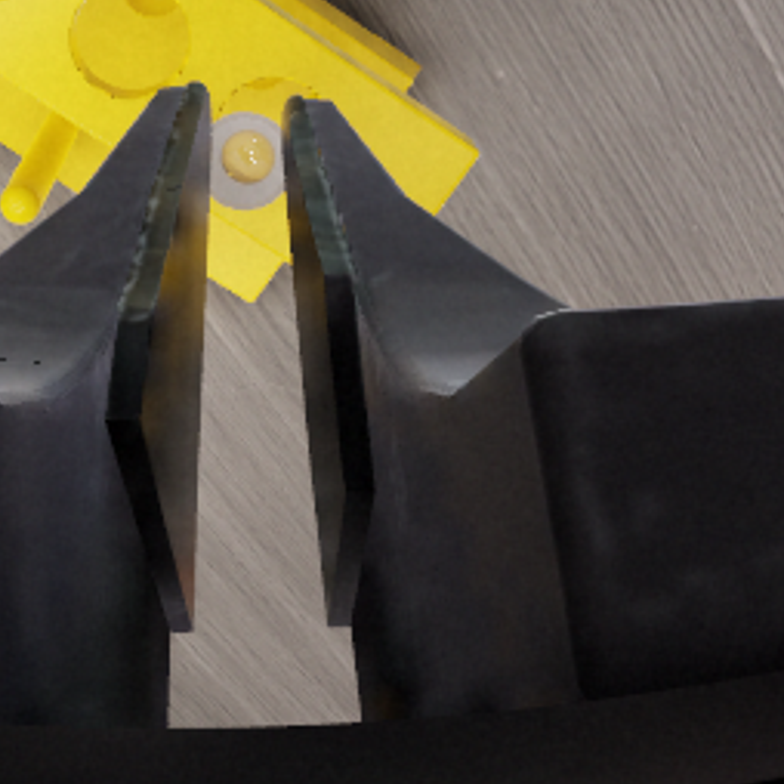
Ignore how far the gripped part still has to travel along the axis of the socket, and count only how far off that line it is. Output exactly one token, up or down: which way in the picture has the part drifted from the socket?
down

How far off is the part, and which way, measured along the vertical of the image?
3.4 mm toward the bottom

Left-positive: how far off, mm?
4.9 mm

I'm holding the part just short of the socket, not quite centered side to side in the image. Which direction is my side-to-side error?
Leftward.

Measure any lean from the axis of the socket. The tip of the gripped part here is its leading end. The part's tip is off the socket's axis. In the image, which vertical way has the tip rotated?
Down
